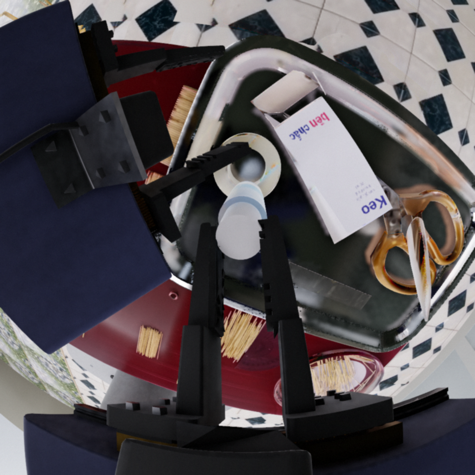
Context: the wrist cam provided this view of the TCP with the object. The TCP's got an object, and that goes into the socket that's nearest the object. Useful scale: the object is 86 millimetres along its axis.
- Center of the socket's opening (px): [246, 168]
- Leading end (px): [247, 196]
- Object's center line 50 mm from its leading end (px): [243, 213]
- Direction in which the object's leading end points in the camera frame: [0.07, -0.33, 0.94]
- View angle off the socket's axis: 8°
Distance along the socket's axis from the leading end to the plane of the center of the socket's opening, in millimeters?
Unclear from nearly end-on: roughly 0 to 12 mm. A look from the side would help.
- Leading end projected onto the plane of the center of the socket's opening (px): [247, 194]
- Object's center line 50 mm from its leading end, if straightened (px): [242, 220]
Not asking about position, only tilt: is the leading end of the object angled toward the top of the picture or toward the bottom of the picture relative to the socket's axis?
Down
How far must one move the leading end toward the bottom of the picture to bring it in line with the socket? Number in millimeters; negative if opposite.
-18.9
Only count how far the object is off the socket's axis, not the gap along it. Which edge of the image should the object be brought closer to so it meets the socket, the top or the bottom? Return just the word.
top
